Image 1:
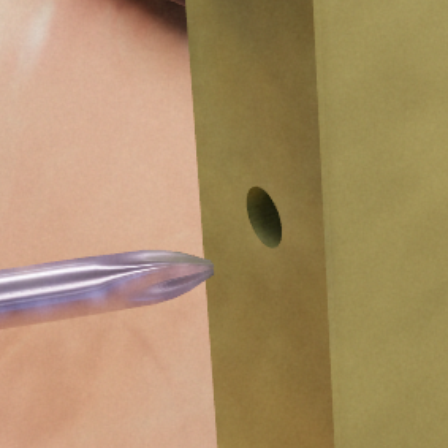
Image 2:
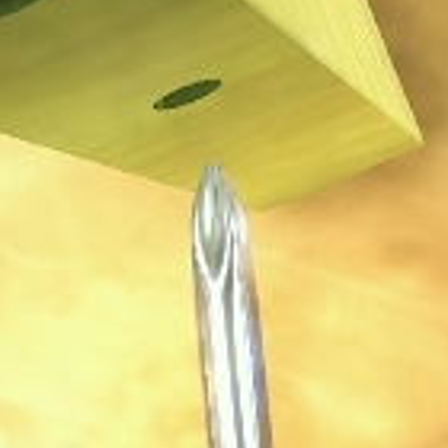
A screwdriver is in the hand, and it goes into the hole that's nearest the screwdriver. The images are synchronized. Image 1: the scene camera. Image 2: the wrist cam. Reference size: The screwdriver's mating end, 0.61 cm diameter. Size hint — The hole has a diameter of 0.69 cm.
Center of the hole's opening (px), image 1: (264, 217)
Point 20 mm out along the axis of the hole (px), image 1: (100, 276)
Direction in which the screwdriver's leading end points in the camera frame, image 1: [0.94, -0.11, 0.32]
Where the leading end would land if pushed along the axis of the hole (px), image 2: (190, 106)
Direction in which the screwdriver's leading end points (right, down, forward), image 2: [-0.10, -0.99, 0.14]
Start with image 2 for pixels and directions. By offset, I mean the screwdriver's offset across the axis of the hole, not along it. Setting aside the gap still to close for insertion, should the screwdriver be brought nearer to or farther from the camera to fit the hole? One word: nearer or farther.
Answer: nearer
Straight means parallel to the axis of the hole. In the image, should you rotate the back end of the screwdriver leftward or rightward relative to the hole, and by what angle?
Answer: Rightward, 15°
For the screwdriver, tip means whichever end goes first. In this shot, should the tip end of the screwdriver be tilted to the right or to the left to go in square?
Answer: It should be tilted to the left.
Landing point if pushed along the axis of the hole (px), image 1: (260, 249)
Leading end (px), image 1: (212, 267)
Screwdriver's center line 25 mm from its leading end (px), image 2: (238, 427)
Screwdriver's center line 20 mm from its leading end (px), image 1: (27, 296)
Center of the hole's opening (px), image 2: (187, 95)
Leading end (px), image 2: (213, 164)
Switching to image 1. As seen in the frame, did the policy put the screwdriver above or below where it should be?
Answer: Below
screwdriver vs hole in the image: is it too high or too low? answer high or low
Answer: low
